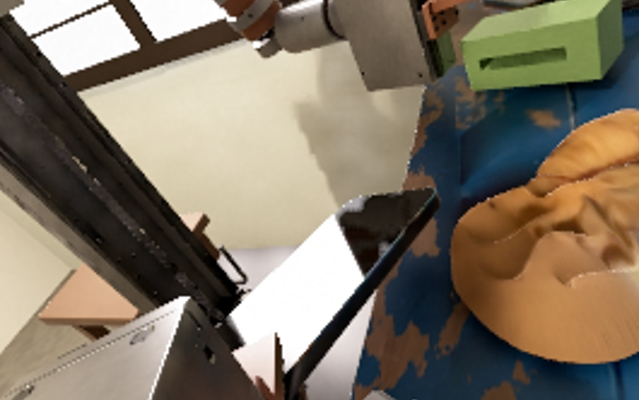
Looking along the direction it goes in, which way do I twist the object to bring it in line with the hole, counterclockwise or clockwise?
Twist it 6° clockwise.

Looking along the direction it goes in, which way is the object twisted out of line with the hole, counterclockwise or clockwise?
It's twisted 6° counterclockwise out of line.

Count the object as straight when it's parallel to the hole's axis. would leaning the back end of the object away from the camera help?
yes

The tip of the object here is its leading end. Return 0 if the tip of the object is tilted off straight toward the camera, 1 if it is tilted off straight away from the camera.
1

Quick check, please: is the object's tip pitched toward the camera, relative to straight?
No
